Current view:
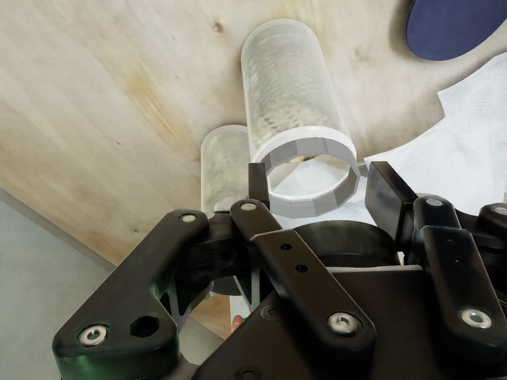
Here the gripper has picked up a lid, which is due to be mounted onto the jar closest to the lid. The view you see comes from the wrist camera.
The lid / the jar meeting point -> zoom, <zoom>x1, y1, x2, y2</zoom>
<zoom>200, 100, 460, 360</zoom>
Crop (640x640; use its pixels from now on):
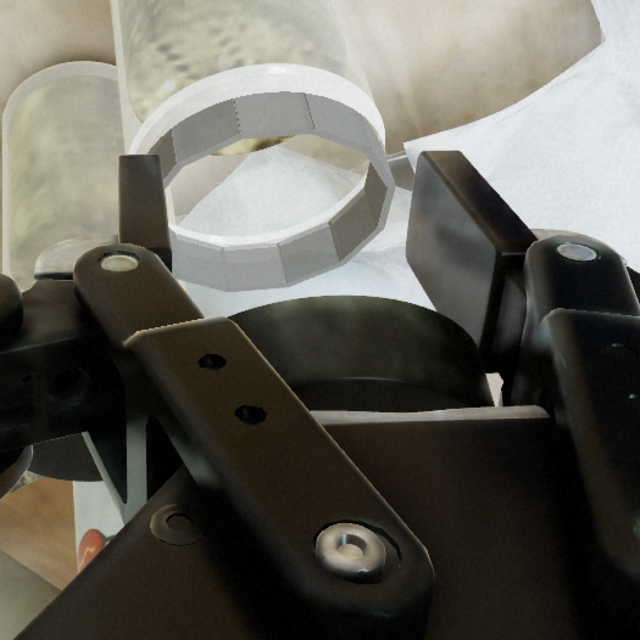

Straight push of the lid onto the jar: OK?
No. Tilt the lid's back end 4 degrees right, pivoting on its leading end. Move the lid 1.8 mm towards the camera. Then push it straight on.

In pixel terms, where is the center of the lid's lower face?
(311, 389)

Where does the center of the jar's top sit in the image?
(266, 218)

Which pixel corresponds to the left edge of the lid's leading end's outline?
(151, 412)

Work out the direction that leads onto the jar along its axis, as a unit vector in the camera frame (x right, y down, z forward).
[-0.09, -0.77, 0.64]

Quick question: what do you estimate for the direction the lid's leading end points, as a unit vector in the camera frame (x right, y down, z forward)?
[-0.03, -0.77, 0.64]

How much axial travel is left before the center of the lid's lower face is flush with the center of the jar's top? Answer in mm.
33.0 mm

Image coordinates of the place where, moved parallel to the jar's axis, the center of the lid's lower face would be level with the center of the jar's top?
(272, 224)
